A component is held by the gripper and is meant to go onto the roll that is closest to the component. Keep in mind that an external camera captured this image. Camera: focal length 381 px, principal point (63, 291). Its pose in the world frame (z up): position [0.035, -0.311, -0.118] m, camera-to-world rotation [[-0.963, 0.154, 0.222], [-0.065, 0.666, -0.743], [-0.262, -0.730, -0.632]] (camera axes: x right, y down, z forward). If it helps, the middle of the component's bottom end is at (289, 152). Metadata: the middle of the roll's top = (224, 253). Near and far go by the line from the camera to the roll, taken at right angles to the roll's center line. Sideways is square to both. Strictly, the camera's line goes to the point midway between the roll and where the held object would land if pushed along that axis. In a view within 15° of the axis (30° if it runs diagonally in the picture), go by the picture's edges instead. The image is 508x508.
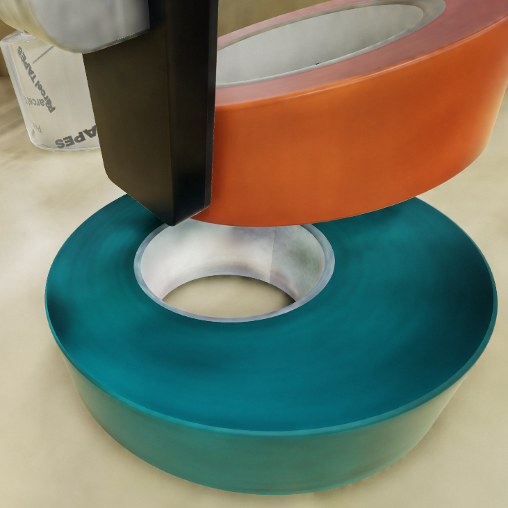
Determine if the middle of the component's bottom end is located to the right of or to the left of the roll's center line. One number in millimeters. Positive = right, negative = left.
10
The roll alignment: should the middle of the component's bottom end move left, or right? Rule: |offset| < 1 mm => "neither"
left
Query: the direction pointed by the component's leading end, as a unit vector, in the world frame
[-0.07, 0.06, -1.00]
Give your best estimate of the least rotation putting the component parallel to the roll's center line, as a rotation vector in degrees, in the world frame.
[-3, -4, 0]
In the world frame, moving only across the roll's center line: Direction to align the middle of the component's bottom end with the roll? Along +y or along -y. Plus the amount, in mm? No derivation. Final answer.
+y, 14 mm
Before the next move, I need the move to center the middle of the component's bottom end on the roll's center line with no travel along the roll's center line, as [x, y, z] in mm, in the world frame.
[15.0, 13.8, 0.0]
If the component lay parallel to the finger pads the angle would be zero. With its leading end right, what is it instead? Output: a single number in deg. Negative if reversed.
0
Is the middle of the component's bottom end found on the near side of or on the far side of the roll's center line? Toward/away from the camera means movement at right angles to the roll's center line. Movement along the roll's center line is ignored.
far side
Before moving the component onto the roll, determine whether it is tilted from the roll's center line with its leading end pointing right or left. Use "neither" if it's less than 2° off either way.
right
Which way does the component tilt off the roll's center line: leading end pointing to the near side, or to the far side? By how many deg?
near side, 2°
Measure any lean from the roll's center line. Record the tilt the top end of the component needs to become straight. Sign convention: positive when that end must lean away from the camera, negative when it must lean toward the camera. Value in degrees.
-2°
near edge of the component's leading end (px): (292, 227)
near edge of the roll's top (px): (198, 427)
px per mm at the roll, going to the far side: 3.3
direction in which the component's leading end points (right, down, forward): [0.33, 0.75, 0.57]
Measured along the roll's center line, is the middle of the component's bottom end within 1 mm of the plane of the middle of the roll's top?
no
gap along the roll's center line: 11 mm
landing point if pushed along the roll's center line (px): (283, 201)
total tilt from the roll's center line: 5°
